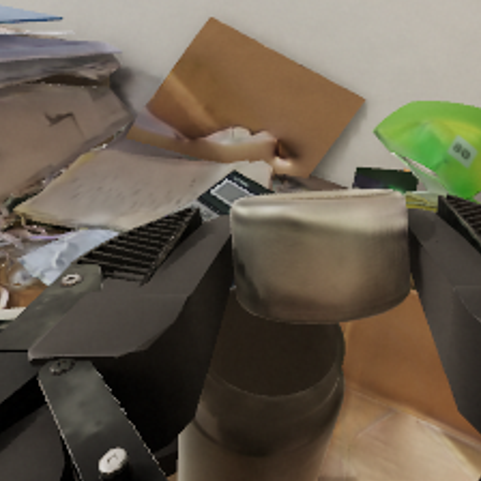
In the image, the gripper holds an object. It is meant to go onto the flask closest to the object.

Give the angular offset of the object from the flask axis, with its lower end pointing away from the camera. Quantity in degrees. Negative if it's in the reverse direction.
-24

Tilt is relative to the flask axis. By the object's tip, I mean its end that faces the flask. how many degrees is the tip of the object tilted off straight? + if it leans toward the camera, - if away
+24°

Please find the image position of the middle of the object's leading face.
(323, 292)

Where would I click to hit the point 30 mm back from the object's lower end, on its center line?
(318, 209)

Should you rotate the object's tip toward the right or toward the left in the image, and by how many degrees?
Toward the left, 14°

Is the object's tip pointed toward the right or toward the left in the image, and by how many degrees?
Toward the right, 14°

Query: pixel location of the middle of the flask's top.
(271, 334)

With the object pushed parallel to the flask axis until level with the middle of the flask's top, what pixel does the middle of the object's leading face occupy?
(316, 321)

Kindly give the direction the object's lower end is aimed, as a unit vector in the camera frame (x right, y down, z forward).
[0.05, 1.00, 0.02]

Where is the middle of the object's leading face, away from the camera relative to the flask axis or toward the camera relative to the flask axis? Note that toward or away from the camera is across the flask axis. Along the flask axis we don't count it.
away

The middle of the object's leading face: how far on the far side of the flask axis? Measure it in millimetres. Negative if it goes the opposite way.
10
